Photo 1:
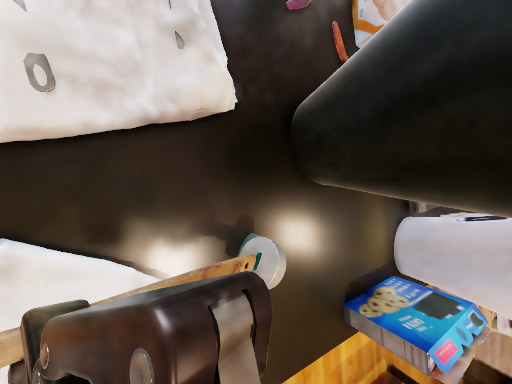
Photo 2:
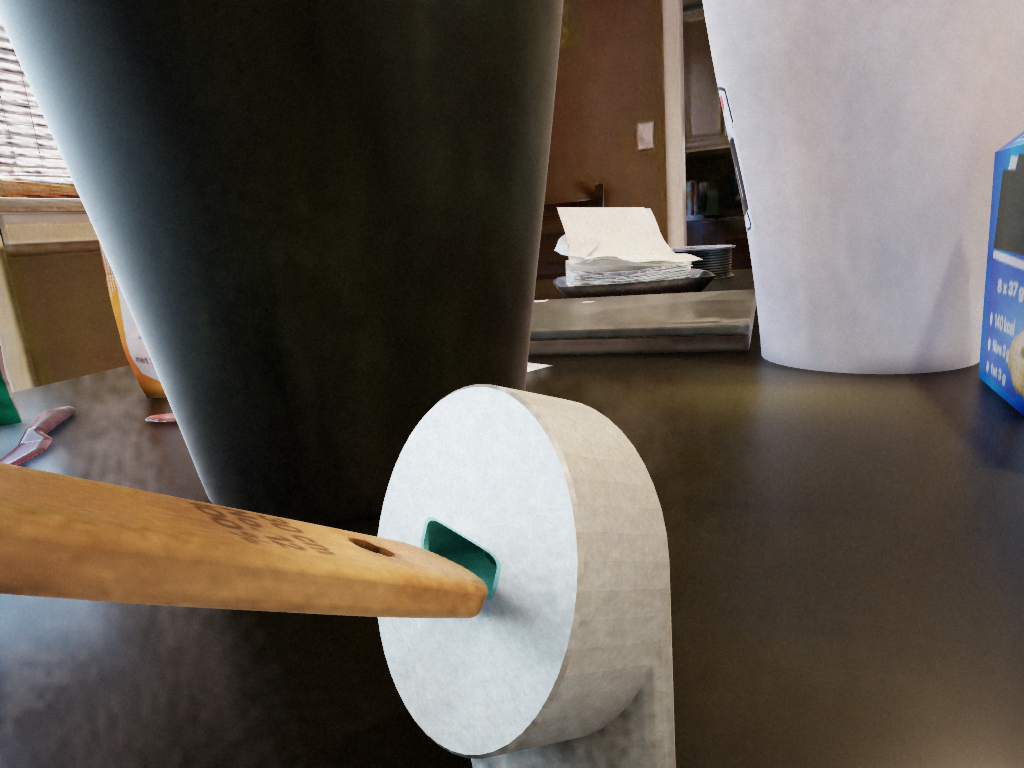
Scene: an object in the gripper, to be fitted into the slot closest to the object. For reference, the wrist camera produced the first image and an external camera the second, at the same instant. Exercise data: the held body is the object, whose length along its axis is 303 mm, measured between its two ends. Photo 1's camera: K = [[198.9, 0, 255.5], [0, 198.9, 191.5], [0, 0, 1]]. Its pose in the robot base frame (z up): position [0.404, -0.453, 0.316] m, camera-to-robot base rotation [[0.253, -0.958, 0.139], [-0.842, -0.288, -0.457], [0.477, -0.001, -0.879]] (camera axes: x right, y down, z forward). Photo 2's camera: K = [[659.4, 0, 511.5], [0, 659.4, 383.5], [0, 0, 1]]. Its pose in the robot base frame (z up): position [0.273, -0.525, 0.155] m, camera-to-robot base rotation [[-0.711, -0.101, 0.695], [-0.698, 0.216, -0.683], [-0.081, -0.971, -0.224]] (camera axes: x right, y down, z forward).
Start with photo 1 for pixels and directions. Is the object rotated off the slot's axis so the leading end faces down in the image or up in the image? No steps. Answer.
up
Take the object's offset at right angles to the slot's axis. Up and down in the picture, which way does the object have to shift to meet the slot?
Up
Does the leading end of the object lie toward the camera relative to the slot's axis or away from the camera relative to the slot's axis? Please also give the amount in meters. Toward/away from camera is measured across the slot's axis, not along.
away, 0.0036 m
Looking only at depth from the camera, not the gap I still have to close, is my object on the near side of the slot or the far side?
It's on the far side.
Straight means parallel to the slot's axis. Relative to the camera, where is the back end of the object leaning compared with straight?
Toward the camera
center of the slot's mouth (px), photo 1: x=256, y=261
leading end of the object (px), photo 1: x=253, y=261
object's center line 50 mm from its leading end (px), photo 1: x=228, y=270
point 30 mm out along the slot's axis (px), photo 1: x=241, y=256
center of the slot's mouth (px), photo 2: x=456, y=558
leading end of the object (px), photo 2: x=449, y=581
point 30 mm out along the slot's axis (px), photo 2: x=285, y=557
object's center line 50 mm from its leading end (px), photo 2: x=171, y=540
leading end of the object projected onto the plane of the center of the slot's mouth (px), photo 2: x=459, y=581
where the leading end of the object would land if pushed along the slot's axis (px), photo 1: x=254, y=261
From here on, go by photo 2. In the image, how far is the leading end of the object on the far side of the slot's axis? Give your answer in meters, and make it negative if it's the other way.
-0.0009
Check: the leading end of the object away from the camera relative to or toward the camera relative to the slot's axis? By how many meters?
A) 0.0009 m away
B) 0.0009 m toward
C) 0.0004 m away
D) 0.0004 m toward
B
